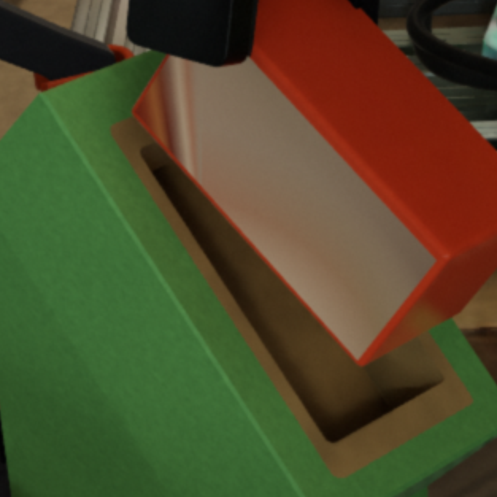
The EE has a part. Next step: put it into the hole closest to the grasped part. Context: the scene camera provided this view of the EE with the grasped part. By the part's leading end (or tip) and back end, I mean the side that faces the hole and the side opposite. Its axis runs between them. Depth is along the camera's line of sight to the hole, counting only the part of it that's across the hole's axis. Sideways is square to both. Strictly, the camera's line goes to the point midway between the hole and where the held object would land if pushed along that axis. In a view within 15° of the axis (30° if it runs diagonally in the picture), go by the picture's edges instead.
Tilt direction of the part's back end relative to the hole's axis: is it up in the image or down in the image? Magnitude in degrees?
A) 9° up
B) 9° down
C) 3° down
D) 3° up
A

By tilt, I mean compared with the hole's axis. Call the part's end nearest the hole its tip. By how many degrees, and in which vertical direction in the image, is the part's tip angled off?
9° down
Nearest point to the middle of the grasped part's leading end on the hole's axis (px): (321, 240)
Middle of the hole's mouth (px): (293, 266)
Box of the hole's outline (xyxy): [136, 98, 446, 446]
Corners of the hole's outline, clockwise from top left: (136, 149), (258, 98), (446, 379), (329, 446)

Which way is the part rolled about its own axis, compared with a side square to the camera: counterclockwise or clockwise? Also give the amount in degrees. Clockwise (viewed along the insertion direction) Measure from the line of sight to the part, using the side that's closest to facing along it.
Clockwise, 20°
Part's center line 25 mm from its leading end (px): (363, 116)
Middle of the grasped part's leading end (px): (294, 214)

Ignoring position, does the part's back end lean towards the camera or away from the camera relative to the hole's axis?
Away

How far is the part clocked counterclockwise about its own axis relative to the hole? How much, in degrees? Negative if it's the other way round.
2

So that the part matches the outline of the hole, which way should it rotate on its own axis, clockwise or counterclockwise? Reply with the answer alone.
Clockwise
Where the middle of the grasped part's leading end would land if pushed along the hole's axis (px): (266, 240)
